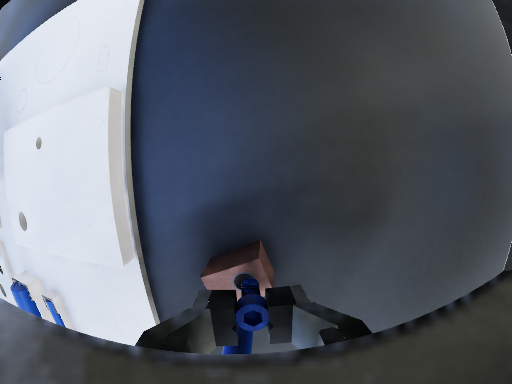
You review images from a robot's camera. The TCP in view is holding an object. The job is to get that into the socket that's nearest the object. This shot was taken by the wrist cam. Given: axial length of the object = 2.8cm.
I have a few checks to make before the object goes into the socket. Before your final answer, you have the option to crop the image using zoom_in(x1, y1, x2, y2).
zoom_in(200, 250, 300, 350)
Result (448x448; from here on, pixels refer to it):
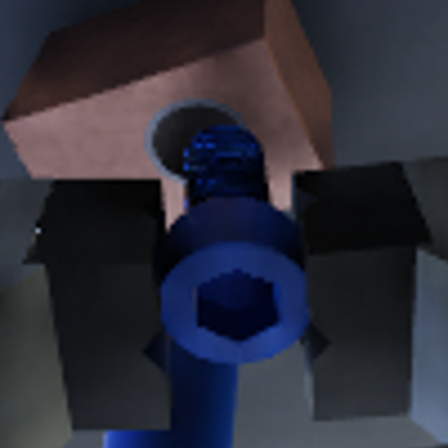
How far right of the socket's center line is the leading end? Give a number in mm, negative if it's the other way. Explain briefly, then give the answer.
Leading end at (224, 155), socket at (198, 143)
Gap along the axis ≈ 2.3 mm
Pushed straight in, it lands at (225, 145)
Its miss has a component of 26.8 px right
Scale that way ≈ 9.25 px/mm
Offset = 26.8 / 9.25 = 2.9 mm
Final answer: 2.9
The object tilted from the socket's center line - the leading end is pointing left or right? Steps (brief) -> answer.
Leading end at (224, 155)
20 mm back along its center line: (227, 255)
If it were straight, that would be at (208, 269)
The difference has a component of 16.4 px right
At about 11.34 px/mm, that's 16.4 / 11.34 = 1.4 mm
Its back end leans asin(1.4 / 20) = 4° that way, so its leading end points left
Final answer: Left
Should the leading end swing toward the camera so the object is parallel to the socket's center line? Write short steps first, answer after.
Leading end at (224, 155)
20 mm back along its center line: (227, 255)
If it were straight, that would be at (208, 269)
The difference has a component of 15.3 px toward the camera
At about 8.55 px/mm, that's 15.3 / 8.55 = 1.8 mm
Its back end leans asin(1.8 / 20) = 5° that way, so its leading end points away from the camera
Final answer: Yes
